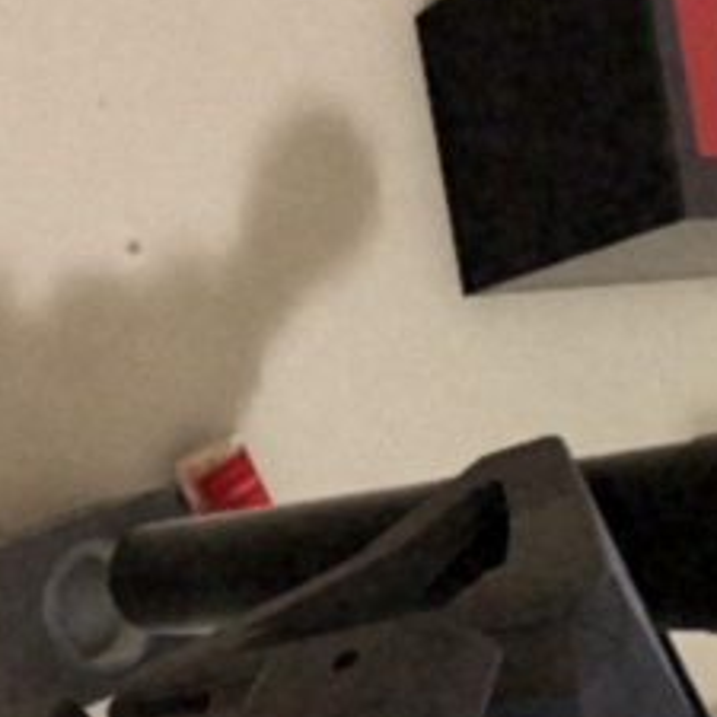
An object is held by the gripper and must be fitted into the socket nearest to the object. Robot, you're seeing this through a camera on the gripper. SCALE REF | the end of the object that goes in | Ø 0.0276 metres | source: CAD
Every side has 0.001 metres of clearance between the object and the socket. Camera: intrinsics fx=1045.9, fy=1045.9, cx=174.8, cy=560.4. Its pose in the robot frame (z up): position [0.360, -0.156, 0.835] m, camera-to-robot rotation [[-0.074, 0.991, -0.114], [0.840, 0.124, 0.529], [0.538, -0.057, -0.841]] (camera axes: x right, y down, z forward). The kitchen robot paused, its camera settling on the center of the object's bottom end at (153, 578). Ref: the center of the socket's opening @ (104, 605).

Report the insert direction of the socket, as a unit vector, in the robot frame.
[0.00, 0.00, -1.00]
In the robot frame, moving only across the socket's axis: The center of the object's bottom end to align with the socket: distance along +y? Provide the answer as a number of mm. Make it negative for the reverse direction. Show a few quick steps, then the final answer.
Move down in the image ≈ 5.9 mm, along [0.99, 0.16, 0.00]
Move farther from the camera ≈ -12.5 mm, along [-0.16, 0.99, 0.00]
y: 5.9 × 0.16 + -12.5 × 0.99 = -11.4 mm
Answer: -11.4
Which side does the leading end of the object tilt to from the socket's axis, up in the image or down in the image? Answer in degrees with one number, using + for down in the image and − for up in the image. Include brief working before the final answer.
Leading end at (153, 578)
50 mm back along its center line: (283, 568)
If it were straight, that would be at (275, 568)
The difference has a component of 0.1 px down in the image
At about 4.67 px/mm, that's 0.1 / 4.67 = 0.0 mm
Its back end leans asin(0.0 / 50) = 0° that way
Answer: 0
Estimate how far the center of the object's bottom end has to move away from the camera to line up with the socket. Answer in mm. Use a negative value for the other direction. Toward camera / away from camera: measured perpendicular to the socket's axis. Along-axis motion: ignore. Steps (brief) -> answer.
Leading end at (153, 578), socket at (104, 605)
Gap along the axis ≈ 3.8 mm
Pushed straight in, it lands at (145, 579)
Its miss has a component of 42.7 px farther from the camera
Scale that way ≈ 3.42 px/mm
Offset = 42.7 / 3.42 = 12.5 mm
Answer: -12.5
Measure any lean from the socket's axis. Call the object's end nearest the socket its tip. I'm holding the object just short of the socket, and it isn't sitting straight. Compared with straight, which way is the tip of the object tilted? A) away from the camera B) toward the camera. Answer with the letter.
B
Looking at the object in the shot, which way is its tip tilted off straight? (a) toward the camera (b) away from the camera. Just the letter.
a
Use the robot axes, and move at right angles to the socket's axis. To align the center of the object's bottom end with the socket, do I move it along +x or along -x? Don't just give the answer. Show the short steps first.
Move down in the image ≈ 5.9 mm, along [0.99, 0.16, 0.00]
Move farther from the camera ≈ -12.5 mm, along [-0.16, 0.99, 0.00]
x: 5.9 × 0.99 + -12.5 × -0.16 = 7.8 mm
Answer: +x
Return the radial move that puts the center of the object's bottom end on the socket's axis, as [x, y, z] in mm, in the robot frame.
[7.9, -11.3, 0.0]
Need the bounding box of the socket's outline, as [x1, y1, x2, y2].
[50, 546, 154, 664]
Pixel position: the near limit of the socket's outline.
(50, 609)
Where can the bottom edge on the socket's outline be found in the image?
(108, 664)
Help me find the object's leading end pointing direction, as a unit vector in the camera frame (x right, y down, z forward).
[-0.58, 0.06, 0.81]
